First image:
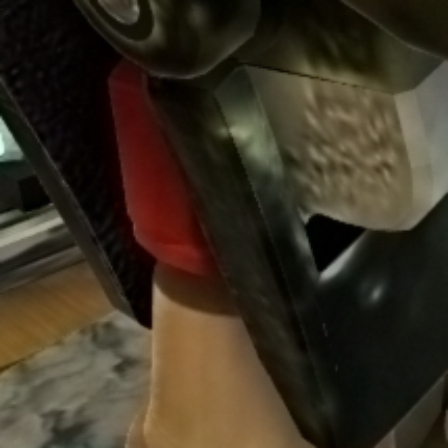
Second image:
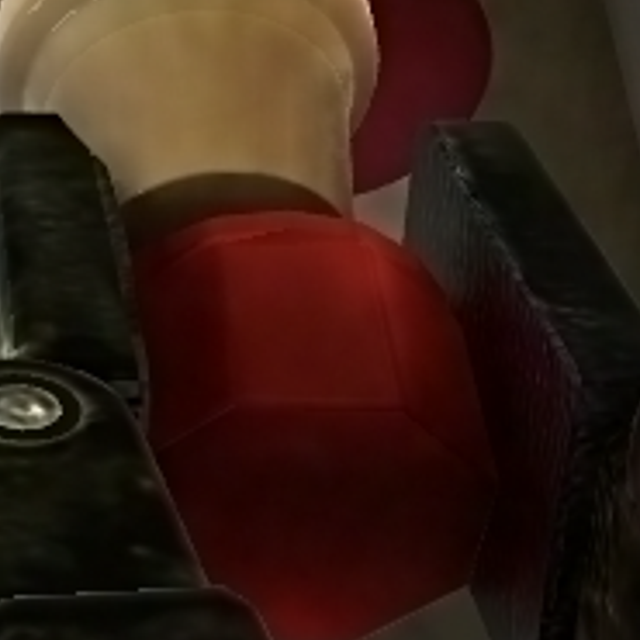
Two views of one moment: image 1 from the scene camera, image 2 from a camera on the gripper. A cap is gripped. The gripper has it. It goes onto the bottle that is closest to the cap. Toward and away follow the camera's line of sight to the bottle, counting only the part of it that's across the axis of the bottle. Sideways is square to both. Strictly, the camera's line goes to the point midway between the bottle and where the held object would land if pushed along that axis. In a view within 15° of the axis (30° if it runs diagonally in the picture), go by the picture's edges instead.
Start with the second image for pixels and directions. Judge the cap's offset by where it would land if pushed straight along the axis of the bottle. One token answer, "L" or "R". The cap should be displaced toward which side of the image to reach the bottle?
L
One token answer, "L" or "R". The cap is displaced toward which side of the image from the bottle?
R
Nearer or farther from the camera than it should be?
farther
